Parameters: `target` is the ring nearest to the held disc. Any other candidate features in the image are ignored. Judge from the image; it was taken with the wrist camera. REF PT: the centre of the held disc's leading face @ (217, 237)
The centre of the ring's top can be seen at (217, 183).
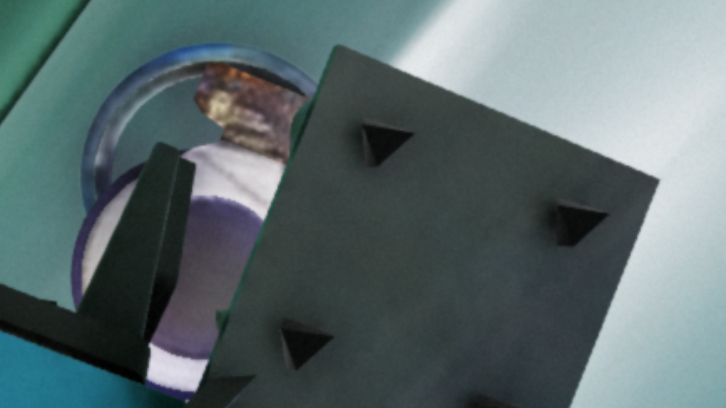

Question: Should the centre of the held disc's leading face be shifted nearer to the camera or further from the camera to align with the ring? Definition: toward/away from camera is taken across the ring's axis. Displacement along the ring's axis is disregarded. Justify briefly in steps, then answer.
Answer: Leading end at (217, 237), ring at (217, 183)
Gap along the axis ≈ 15.8 mm
Pushed straight on, it lands at (214, 205)
Its miss has a component of 21.4 px further from the camera
Scale that way ≈ 5.24 px/mm
Offset = 21.4 / 5.24 = 4.1 mm
Final answer: Nearer
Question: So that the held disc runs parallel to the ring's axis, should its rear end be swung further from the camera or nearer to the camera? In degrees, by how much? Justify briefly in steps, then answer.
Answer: If it were straight, the held disc would be seen about 22° from end-on
It's seen about 14° from end-on
Its rear end leans 22 - 14 = 8° nearer to the camera, so its leading end points further from the camera
Final answer: Further, 8°
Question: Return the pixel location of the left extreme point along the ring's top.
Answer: (80, 195)
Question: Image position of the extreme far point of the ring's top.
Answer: (228, 308)
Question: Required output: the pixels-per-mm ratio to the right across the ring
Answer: 5.6
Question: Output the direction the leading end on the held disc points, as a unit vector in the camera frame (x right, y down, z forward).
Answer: [-0.02, -0.22, 0.98]
